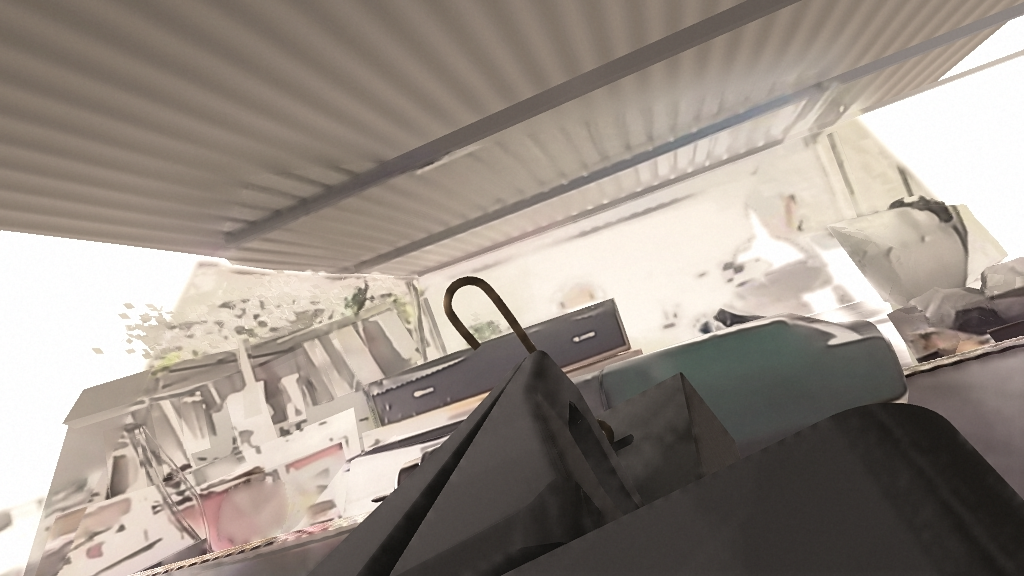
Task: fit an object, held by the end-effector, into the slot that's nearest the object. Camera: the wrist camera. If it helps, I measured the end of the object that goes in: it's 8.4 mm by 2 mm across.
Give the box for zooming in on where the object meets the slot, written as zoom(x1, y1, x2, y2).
zoom(550, 420, 650, 520)
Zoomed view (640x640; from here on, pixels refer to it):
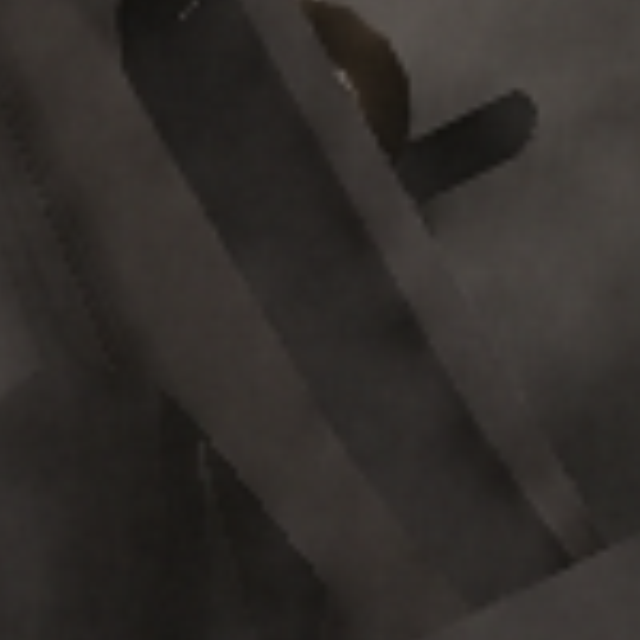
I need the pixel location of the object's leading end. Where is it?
(364, 203)
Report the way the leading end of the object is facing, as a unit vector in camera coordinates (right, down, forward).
[0.61, 0.79, 0.08]
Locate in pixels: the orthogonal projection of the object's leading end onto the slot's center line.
(409, 163)
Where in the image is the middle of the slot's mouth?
(416, 170)
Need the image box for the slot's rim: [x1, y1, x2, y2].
[299, 90, 537, 252]
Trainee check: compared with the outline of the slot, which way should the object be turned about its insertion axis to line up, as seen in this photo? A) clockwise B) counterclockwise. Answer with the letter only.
A
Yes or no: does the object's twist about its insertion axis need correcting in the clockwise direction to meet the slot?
Yes
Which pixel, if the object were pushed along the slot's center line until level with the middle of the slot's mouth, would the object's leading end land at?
(370, 211)
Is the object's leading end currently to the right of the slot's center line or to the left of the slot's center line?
Left
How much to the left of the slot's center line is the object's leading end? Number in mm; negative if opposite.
2.1
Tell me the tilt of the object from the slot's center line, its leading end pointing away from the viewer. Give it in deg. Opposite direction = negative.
-11
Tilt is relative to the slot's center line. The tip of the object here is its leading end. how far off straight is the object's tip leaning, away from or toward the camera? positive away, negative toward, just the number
-11°
